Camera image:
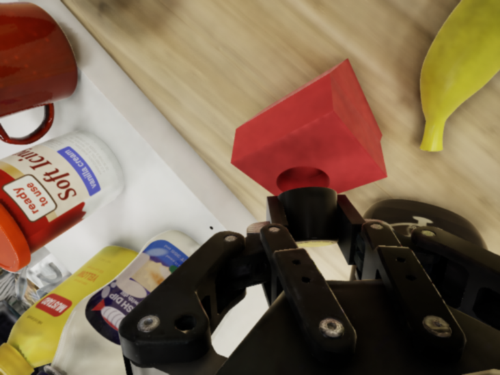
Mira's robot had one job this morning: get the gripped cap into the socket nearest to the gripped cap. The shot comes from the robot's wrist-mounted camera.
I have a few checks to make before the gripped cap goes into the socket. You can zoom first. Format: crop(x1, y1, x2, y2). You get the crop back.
crop(210, 10, 430, 230)
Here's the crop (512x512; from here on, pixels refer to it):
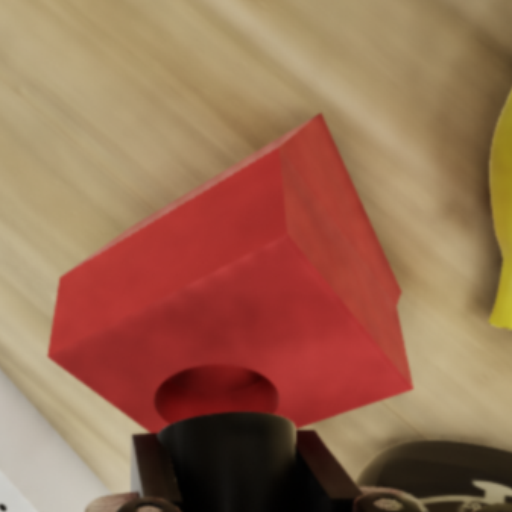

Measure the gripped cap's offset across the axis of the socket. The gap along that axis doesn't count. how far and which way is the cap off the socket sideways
2.2 mm right

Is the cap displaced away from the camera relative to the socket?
No

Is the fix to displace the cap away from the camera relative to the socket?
Yes

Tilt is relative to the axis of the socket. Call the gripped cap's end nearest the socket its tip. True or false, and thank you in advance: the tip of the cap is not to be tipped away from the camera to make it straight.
False
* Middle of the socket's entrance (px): (215, 402)
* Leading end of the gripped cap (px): (224, 432)
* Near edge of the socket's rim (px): (214, 364)
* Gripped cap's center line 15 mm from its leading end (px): (230, 495)
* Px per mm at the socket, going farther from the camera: 2.0
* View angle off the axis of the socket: 55 degrees
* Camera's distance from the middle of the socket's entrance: 20.5 cm
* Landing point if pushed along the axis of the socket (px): (223, 347)
